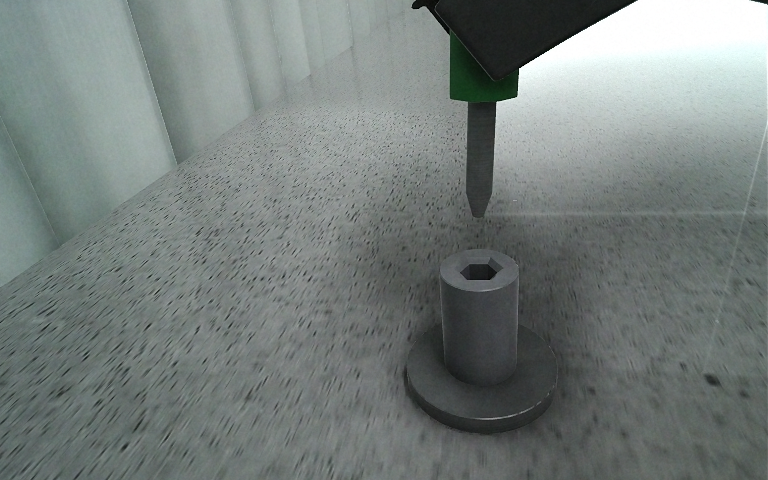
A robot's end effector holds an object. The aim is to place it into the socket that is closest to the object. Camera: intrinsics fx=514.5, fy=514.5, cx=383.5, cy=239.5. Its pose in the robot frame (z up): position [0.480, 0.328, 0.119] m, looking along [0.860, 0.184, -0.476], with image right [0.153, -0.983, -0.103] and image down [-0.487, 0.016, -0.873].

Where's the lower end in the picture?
(478, 216)
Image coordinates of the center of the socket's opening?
(478, 268)
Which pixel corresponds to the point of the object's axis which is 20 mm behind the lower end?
(480, 144)
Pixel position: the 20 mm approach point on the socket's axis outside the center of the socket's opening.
(477, 203)
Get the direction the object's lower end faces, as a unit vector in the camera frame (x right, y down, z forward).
[0.05, 0.90, 0.42]
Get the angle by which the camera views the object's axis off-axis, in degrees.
67.4
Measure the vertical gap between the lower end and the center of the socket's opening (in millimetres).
14.4
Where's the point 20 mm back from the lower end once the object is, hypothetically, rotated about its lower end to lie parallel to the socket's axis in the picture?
(476, 145)
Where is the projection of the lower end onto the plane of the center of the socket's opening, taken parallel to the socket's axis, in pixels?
(478, 261)
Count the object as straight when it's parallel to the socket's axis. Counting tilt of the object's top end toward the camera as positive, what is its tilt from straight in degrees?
-3.9°
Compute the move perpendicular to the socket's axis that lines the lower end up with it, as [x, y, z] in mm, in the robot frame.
[-3.7, 0.2, 0.0]
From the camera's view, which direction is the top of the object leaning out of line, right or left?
Right
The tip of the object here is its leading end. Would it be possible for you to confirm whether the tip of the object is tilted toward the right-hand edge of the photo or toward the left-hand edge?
It is tilted toward the left-hand edge.
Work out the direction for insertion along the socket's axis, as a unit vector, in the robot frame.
[0.00, 0.00, -1.00]
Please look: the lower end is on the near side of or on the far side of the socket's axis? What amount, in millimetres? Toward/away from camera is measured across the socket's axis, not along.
3.7 mm to the far side
